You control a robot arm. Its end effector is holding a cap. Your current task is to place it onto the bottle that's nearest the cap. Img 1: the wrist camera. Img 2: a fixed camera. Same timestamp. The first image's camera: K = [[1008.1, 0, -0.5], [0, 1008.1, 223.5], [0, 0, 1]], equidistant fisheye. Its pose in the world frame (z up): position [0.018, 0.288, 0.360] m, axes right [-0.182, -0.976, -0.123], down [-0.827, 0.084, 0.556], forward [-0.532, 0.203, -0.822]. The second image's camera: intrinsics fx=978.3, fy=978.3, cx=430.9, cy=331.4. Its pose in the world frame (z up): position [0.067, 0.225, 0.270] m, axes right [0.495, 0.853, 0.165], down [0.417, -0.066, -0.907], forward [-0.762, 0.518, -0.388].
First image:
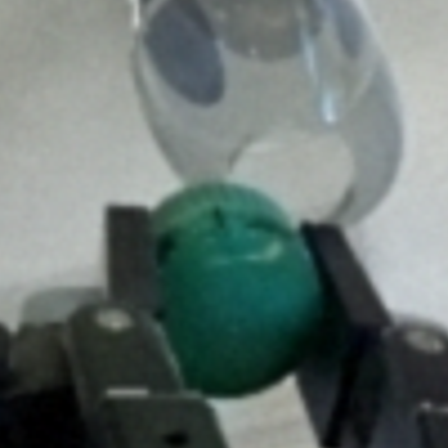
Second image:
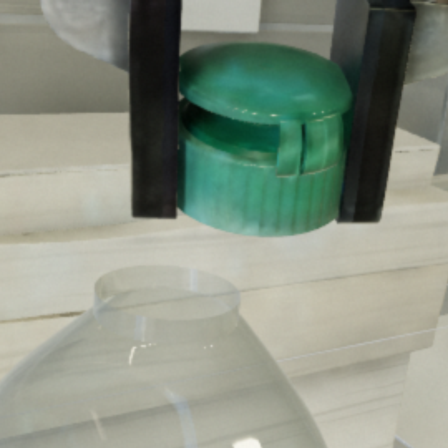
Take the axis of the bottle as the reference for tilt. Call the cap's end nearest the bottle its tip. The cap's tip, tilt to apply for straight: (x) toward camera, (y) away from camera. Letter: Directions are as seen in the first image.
x

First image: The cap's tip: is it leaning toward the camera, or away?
away

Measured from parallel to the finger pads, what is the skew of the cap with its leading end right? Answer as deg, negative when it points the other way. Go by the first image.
0.3

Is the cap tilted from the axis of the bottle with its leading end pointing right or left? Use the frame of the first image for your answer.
left

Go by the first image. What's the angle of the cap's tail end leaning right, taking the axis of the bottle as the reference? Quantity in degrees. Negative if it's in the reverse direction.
6.8

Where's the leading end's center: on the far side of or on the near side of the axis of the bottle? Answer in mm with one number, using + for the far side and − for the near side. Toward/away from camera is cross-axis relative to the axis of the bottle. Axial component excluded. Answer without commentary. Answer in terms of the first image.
3

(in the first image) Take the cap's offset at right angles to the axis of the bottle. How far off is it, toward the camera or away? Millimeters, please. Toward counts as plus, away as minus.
-3 mm

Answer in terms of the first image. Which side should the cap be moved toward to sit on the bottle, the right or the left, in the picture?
right

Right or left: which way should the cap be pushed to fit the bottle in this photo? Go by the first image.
It should be pushed to the right.
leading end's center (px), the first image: (214, 264)
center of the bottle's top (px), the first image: (289, 174)
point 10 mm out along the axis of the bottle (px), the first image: (295, 204)
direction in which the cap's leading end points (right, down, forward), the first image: [0.06, -0.37, 0.93]
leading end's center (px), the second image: (256, 190)
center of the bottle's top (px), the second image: (167, 314)
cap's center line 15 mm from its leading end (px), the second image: (263, 108)
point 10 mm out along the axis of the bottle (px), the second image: (171, 258)
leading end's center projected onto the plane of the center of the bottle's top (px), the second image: (245, 300)
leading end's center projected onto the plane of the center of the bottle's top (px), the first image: (208, 199)

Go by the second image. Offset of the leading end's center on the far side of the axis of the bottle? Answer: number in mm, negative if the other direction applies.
9

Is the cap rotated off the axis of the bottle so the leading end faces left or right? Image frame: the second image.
right

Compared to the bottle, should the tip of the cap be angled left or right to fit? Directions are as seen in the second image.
Left.

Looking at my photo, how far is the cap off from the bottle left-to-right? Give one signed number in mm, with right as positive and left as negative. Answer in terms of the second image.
+13 mm
